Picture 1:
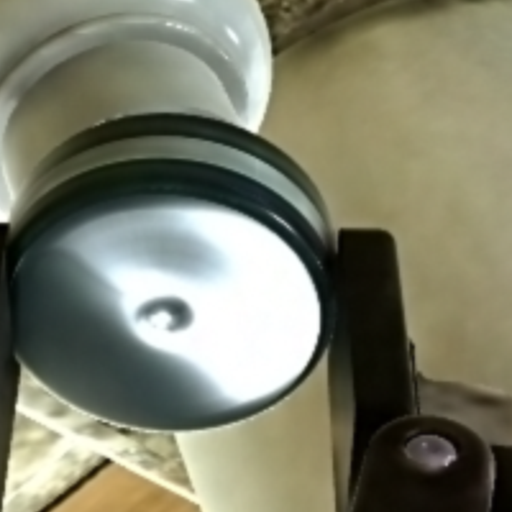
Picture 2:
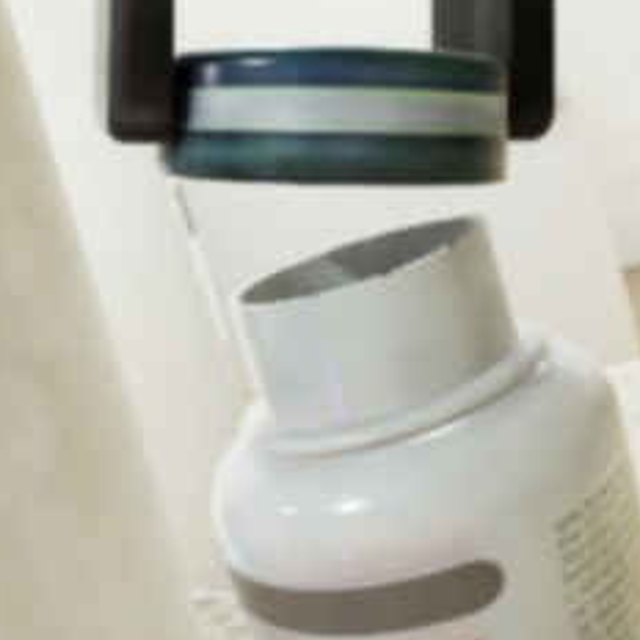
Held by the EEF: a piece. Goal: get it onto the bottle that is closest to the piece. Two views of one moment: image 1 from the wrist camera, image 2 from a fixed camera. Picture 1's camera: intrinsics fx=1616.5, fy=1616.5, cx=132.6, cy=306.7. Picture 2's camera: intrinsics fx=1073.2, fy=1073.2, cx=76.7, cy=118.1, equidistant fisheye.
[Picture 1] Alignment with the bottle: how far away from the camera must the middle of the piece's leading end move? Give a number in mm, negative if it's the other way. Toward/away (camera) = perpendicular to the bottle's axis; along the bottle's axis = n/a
1.5
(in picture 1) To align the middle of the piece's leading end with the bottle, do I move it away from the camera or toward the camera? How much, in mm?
1.5 mm away
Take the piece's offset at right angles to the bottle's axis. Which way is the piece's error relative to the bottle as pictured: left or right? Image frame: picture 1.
Right
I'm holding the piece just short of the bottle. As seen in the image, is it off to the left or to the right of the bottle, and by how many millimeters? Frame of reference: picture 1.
To the right, 0.9 mm
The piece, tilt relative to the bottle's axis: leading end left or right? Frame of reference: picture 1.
right
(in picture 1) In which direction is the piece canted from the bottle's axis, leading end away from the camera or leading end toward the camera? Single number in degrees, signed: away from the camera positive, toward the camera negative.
9
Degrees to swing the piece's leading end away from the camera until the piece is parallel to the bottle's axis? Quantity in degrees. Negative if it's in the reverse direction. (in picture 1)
-9
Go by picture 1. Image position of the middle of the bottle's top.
(145, 206)
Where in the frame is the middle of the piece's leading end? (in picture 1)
(170, 246)
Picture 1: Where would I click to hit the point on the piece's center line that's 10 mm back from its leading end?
(165, 299)
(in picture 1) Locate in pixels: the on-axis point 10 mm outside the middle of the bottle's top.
(166, 257)
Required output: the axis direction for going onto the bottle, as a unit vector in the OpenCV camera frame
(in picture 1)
[-0.26, -0.67, 0.69]
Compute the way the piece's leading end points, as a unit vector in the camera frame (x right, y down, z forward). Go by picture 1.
[0.07, -0.65, 0.75]
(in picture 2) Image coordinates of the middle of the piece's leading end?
(331, 178)
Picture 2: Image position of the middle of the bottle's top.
(356, 259)
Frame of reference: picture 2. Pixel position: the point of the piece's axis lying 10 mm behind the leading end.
(332, 91)
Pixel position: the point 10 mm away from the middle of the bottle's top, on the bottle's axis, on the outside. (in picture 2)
(330, 178)
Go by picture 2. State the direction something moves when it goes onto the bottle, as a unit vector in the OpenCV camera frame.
[0.31, 0.95, -0.05]
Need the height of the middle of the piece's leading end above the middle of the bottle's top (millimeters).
10.1
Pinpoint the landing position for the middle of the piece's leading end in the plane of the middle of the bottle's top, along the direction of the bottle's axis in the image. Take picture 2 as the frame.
(357, 262)
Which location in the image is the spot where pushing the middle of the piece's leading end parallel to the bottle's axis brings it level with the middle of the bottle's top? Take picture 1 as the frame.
(148, 195)
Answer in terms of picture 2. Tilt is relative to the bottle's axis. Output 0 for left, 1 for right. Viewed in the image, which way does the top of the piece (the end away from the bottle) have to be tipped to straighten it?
0
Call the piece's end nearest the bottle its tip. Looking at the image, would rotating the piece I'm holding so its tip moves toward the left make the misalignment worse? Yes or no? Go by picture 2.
Yes
